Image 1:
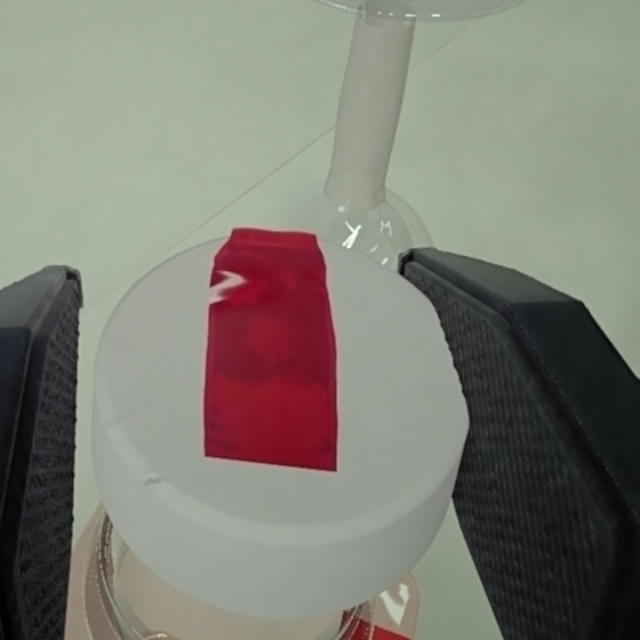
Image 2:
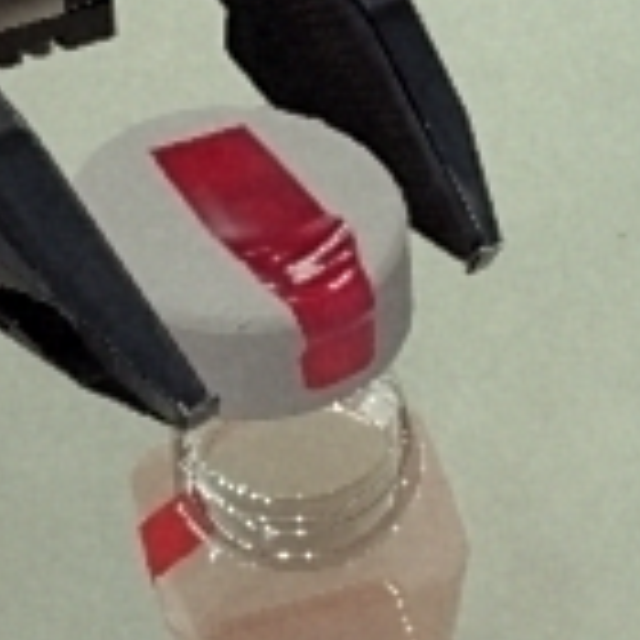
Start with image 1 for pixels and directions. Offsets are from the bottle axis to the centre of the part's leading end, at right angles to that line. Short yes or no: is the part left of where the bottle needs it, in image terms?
No
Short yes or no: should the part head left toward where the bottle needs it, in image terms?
Yes
